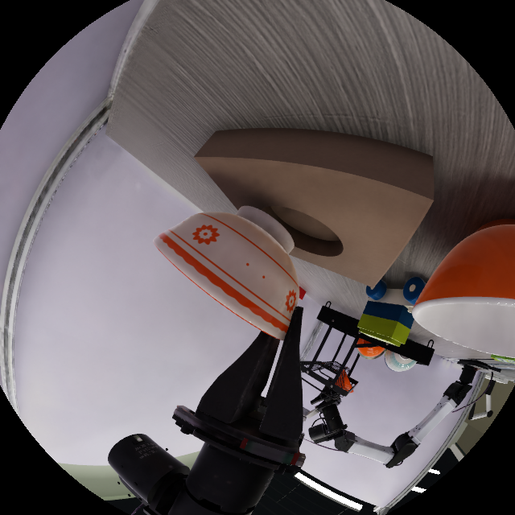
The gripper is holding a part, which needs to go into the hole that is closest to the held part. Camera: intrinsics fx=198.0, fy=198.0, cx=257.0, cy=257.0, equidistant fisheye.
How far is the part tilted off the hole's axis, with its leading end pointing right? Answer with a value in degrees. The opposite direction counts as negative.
8
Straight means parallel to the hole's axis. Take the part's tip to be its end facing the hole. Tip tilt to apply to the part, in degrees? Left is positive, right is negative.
+8°
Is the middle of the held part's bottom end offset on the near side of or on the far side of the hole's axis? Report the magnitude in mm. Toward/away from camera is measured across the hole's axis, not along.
3.1 mm to the near side
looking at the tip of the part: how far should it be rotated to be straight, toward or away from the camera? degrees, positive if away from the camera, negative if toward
-2°
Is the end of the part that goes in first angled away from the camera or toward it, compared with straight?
away
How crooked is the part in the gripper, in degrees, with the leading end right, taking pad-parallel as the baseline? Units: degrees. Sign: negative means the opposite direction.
19
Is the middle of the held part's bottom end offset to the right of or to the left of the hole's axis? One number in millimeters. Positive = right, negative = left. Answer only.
-25.2
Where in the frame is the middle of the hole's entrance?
[300, 234]
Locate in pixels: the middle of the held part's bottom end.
[266, 228]
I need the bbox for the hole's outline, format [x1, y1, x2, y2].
[259, 206, 343, 256]
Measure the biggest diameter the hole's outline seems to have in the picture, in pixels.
91
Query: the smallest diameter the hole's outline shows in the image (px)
34
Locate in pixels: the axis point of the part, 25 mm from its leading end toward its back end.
[247, 254]
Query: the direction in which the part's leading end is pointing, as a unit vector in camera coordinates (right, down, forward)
[0.58, -0.79, 0.19]
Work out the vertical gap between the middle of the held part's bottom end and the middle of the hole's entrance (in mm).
9.4
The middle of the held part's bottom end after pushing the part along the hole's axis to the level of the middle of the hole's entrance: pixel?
[272, 218]
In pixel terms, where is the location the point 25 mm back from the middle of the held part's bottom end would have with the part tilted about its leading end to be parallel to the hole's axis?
[251, 256]
